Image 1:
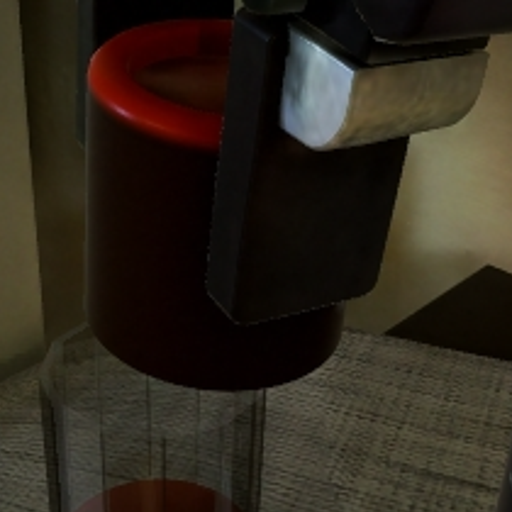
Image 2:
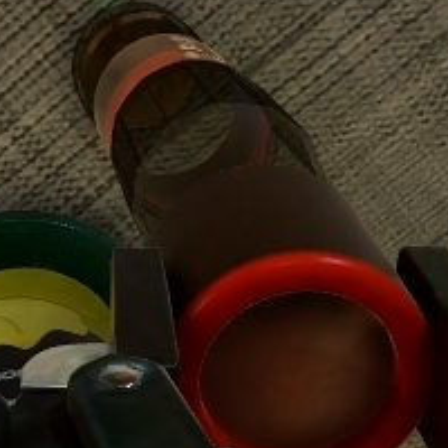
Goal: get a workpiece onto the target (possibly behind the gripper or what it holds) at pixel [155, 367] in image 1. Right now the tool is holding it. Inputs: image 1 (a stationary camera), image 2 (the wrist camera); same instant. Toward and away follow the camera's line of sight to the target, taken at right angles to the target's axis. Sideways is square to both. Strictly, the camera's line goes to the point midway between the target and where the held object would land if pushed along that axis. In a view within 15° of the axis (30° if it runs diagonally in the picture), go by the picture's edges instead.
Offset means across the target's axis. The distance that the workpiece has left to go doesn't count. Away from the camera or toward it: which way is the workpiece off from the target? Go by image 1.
away
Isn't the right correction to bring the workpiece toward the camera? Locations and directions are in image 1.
Yes
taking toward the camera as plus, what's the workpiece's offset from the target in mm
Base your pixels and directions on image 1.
-9.2 mm
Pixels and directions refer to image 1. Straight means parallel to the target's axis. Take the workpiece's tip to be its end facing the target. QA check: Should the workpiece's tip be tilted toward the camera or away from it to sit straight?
The tip should be tilted 3.4° toward the camera.
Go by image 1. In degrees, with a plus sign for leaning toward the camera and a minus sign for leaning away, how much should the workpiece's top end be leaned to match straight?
-3.4°
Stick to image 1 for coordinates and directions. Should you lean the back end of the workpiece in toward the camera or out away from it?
away
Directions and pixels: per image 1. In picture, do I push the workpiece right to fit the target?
No
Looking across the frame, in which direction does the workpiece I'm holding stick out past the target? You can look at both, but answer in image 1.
To the right.
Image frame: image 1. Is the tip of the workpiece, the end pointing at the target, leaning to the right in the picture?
No
